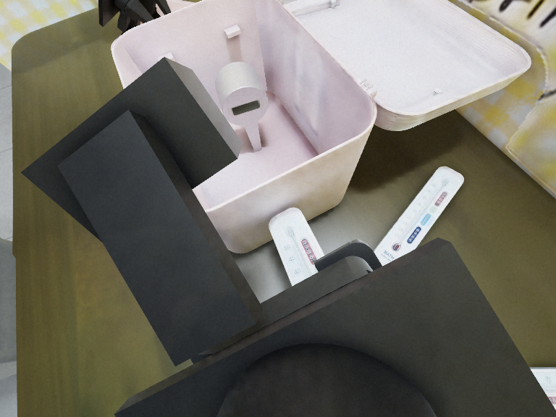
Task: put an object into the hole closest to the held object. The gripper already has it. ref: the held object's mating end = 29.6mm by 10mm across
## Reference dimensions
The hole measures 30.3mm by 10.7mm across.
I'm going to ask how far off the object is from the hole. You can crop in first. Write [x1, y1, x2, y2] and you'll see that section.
[190, 60, 450, 320]
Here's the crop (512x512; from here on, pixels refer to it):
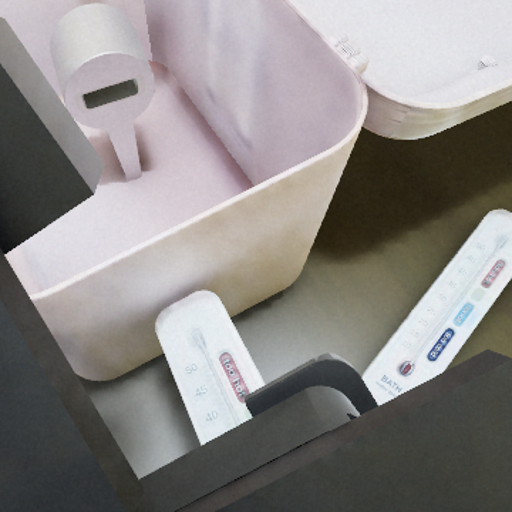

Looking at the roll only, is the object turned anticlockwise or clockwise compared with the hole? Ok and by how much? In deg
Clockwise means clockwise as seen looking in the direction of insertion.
Anticlockwise, 11.0°

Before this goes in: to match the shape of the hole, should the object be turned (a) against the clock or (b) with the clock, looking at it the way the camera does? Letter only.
b
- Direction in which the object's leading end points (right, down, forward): [-0.33, -0.73, 0.60]
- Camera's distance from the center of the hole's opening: 27.4 cm

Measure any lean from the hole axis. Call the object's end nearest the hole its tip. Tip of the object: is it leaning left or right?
Left.
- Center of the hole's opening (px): (110, 94)

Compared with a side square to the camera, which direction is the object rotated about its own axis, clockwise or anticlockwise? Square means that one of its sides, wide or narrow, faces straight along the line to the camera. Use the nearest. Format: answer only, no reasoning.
Anticlockwise

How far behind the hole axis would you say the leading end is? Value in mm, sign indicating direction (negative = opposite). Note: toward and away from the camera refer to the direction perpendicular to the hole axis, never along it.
1.6

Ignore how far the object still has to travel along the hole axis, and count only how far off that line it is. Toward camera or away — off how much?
1.6 mm away from the camera.

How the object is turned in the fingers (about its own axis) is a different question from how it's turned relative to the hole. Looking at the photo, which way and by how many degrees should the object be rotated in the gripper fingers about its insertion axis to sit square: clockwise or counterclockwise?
counterclockwise, 5.2°
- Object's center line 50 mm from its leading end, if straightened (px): (223, 418)
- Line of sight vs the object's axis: 55.3°

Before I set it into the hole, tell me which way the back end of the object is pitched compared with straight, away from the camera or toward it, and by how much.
Toward the camera by 13.0°

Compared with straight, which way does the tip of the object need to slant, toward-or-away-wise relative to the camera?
Toward the camera
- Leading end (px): (183, 304)
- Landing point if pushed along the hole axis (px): (111, 96)
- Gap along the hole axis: 126.2 mm
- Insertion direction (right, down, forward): [-0.30, -0.87, 0.40]
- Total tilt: 13.8°
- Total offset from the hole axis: 1.6 mm
